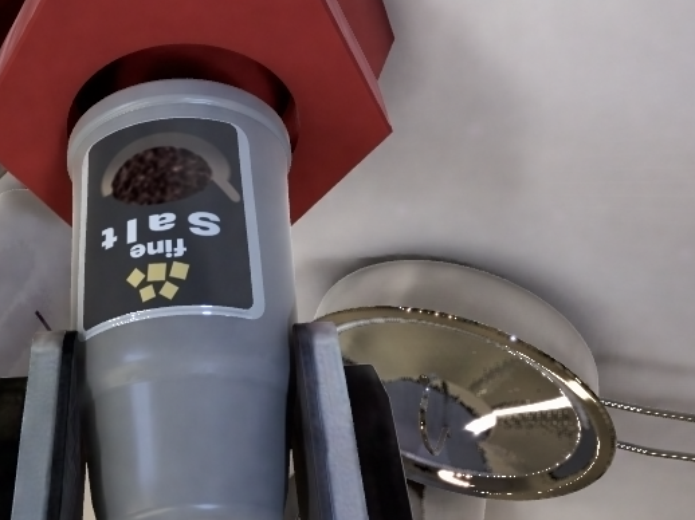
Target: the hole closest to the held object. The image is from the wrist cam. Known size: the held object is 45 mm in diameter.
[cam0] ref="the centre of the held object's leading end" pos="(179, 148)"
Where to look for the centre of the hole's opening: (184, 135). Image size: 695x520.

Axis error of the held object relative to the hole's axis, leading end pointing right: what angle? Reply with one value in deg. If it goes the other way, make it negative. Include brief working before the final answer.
Leading end at (179, 148)
50 mm back along its center line: (187, 392)
If it were straight, that would be at (184, 376)
The difference has a component of 2.7 px right
At about 6.23 px/mm, that's 2.7 / 6.23 = 0.4 mm
Its rear end leans asin(0.4 / 50) = 0° that way
Final answer: 0

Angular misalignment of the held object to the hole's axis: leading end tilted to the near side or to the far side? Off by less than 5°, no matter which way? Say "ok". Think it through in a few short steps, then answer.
If it were straight, the held object would be seen about 46° from end-on
It's seen about 53° from end-on
Its rear end leans 53 - 46 = 7° to the far side, so its leading end points to the near side
Final answer: near side

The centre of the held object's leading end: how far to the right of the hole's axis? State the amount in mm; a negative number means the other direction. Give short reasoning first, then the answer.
Leading end at (179, 148), hole at (184, 135)
Gap along the axis ≈ 4.3 mm
Pushed straight in, it lands at (179, 134)
Its miss has a component of 4.8 px left
Scale that way ≈ 4.75 px/mm
Offset = 4.8 / 4.75 = 1.0 mm
Final answer: -1.0

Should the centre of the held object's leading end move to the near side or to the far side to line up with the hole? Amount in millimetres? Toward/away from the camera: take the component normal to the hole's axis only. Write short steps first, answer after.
Leading end at (179, 148), hole at (184, 135)
Gap along the axis ≈ 4.3 mm
Pushed straight in, it lands at (179, 134)
Its miss has a component of 1.8 px to the near side
Scale that way ≈ 3.36 px/mm
Offset = 1.8 / 3.36 = 0.5 mm
Final answer: 0.5 mm to the far side

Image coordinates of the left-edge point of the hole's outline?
(67, 138)

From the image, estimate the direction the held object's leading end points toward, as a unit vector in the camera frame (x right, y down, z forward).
[-0.06, -0.79, 0.62]

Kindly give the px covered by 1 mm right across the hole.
4.7
